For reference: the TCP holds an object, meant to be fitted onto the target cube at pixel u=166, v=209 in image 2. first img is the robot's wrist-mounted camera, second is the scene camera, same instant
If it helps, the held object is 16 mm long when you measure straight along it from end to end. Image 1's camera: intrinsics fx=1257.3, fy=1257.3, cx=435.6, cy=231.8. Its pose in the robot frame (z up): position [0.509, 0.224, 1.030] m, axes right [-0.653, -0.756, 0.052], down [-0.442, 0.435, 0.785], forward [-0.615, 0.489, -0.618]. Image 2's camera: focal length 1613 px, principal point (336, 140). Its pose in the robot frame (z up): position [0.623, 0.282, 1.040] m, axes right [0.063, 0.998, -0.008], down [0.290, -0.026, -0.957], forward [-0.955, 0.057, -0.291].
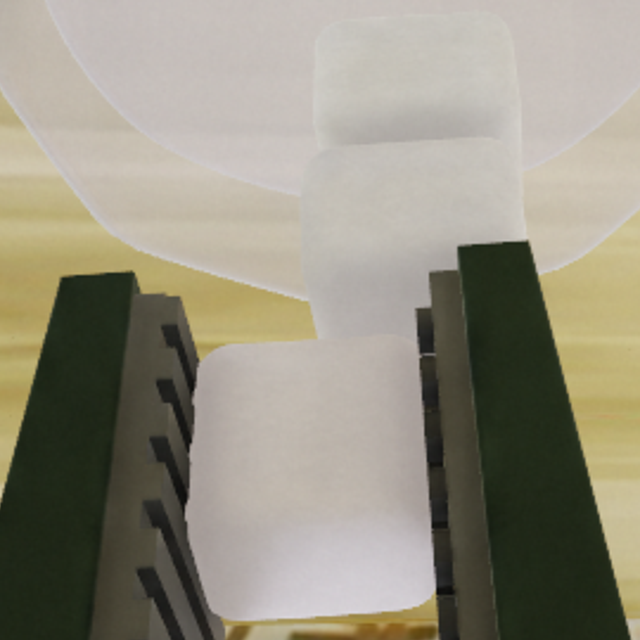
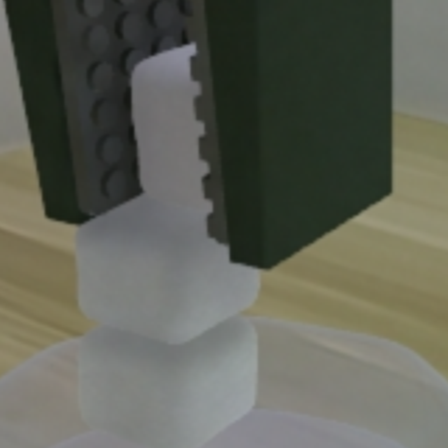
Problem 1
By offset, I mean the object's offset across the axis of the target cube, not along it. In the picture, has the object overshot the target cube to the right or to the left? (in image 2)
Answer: It has overshot to the right.
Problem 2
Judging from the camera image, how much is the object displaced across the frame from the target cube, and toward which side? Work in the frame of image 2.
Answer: 7 mm toward the right
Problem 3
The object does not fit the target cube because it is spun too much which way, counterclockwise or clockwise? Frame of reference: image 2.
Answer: clockwise
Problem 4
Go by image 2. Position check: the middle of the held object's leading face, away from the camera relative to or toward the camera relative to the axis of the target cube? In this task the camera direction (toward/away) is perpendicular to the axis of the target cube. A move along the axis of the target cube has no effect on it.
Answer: toward
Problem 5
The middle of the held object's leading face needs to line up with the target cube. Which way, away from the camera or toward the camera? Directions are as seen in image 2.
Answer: away
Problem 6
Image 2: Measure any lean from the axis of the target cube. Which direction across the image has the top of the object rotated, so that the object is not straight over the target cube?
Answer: Left
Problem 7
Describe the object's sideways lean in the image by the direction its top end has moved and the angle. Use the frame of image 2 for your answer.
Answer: Left, 3°
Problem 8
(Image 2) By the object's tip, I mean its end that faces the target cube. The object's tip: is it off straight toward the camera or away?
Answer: Away, by 2°.
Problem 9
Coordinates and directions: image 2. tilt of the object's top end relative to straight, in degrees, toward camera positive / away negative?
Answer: +2°
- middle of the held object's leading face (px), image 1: (316, 376)
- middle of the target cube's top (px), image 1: (420, 332)
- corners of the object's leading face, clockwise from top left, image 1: (195, 331), (423, 319), (424, 417), (219, 429)
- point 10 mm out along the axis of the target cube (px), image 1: (427, 455)
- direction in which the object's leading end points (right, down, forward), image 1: [-0.07, -0.75, 0.66]
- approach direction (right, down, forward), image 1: [-0.05, -0.78, 0.62]
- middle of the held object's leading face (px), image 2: (225, 198)
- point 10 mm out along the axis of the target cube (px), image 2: (163, 124)
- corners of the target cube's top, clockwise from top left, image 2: (71, 216), (159, 180), (259, 203), (174, 242)
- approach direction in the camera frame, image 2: [0.01, 0.96, 0.29]
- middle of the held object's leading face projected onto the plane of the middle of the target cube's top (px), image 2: (226, 219)
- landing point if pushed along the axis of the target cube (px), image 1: (316, 347)
